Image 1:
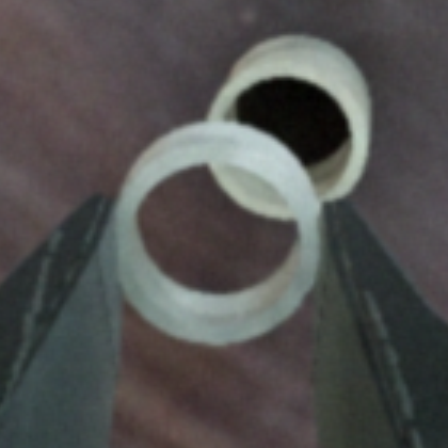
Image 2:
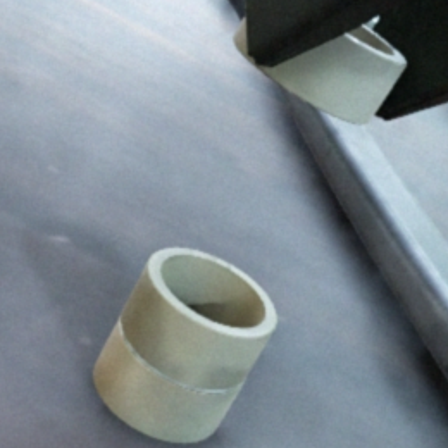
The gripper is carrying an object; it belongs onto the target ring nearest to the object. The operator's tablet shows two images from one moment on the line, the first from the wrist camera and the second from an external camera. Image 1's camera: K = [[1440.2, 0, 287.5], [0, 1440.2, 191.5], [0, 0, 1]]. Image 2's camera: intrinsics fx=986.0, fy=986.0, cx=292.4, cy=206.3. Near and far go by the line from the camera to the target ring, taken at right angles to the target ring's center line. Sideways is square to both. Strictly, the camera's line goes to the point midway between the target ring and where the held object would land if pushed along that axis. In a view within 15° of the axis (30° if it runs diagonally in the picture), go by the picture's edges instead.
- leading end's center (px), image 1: [218, 218]
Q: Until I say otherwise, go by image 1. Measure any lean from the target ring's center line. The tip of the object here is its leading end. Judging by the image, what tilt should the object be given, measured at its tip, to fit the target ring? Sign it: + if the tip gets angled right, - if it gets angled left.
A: 5°
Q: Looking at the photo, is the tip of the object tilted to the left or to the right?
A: To the left.
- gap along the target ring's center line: 34.8 mm
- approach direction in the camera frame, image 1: [0.08, -0.28, 0.96]
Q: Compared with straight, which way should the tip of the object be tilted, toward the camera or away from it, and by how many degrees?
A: Toward the camera, 2°
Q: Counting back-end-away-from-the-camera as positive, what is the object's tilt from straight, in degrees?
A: -2 degrees
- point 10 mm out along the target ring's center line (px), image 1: [278, 162]
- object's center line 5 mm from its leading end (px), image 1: [216, 232]
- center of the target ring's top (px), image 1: [285, 141]
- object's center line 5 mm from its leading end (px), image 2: [320, 48]
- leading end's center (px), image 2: [300, 80]
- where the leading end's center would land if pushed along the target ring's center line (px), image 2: [189, 286]
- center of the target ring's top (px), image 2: [213, 290]
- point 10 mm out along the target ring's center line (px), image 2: [244, 235]
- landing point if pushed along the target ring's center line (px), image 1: [252, 136]
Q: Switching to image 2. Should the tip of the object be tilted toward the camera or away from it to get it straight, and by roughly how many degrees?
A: Away from the camera, 4°
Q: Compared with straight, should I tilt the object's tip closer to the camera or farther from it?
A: Farther from the camera.
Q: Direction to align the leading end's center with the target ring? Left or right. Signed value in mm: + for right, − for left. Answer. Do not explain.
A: 3.5
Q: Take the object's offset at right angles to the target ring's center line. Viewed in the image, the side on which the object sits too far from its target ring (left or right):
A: Left
